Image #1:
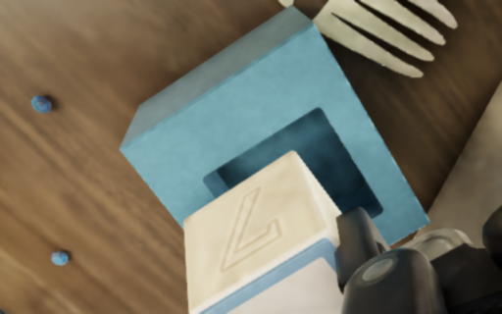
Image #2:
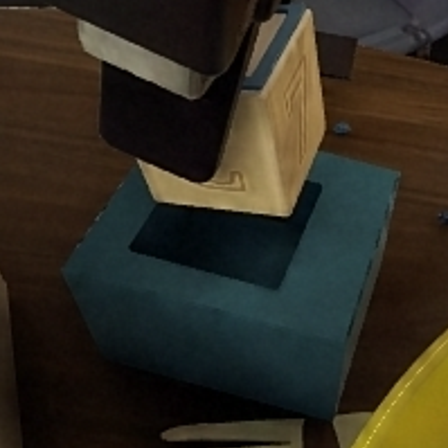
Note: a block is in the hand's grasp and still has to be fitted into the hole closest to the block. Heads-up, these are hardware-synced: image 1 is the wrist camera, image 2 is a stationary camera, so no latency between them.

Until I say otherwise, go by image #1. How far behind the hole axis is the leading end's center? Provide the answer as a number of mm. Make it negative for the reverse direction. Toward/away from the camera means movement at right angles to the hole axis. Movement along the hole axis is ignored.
2
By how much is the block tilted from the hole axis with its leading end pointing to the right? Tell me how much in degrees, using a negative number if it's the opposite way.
-3
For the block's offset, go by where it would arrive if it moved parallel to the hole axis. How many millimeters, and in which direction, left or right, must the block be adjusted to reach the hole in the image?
7 mm, right
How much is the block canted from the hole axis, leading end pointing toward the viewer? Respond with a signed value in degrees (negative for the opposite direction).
9
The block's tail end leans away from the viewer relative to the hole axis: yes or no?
yes
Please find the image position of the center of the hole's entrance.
(295, 195)
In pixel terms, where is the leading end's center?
(272, 226)
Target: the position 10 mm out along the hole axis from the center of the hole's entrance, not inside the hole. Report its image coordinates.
(301, 213)
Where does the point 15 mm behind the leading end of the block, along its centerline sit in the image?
(285, 268)
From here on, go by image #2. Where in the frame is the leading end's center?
(244, 164)
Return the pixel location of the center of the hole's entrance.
(232, 215)
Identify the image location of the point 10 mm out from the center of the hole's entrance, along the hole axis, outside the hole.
(229, 183)
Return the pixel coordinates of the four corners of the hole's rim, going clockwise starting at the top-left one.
(191, 149), (324, 184), (279, 291), (126, 250)
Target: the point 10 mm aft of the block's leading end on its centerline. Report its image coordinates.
(235, 127)
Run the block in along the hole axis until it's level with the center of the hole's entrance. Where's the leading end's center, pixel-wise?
(246, 194)
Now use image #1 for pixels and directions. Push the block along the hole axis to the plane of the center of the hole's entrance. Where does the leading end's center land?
(268, 207)
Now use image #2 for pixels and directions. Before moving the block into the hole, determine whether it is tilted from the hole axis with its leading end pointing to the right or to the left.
right
